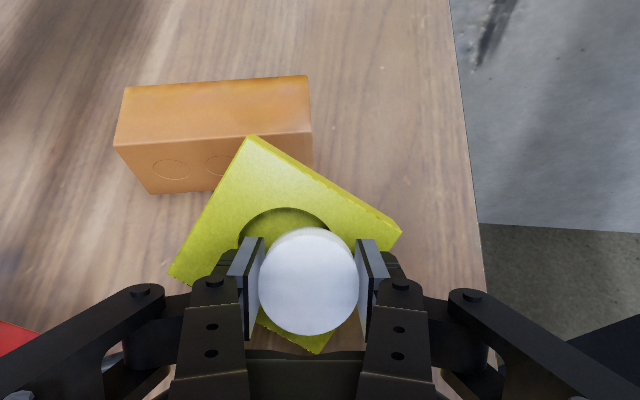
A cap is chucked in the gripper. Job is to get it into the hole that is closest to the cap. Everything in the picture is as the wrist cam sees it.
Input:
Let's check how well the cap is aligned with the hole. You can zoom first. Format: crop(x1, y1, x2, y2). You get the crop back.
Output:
crop(170, 120, 440, 390)
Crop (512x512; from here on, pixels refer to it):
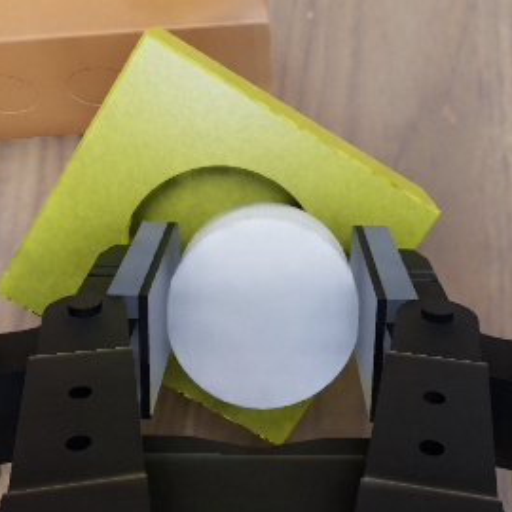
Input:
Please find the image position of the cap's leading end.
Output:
(264,288)
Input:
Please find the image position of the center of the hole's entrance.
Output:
(220,263)
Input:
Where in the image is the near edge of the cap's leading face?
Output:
(270,201)
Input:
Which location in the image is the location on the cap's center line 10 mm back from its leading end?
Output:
(263,302)
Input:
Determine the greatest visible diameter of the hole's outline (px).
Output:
201 px
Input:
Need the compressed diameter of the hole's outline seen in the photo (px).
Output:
189 px
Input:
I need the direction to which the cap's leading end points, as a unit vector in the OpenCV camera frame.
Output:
[-0.02, -0.11, 0.99]
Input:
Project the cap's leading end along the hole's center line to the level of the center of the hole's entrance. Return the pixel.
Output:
(263,281)
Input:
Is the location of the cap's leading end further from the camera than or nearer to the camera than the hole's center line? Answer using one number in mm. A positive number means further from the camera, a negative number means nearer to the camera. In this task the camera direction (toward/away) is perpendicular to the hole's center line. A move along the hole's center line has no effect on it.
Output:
3.5
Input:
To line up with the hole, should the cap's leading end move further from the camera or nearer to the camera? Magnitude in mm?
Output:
Nearer, 3.5 mm
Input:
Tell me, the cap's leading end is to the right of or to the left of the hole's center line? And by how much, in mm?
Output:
Right, 9.5 mm
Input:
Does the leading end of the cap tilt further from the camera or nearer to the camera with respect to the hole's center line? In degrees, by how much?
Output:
Further, 6°
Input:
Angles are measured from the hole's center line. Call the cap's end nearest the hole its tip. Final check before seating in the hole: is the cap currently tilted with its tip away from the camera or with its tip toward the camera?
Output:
It is tilted with its tip 6° away from the camera.
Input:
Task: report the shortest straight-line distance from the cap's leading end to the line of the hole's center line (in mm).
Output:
10.1 mm
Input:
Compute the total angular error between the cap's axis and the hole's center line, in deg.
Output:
6°
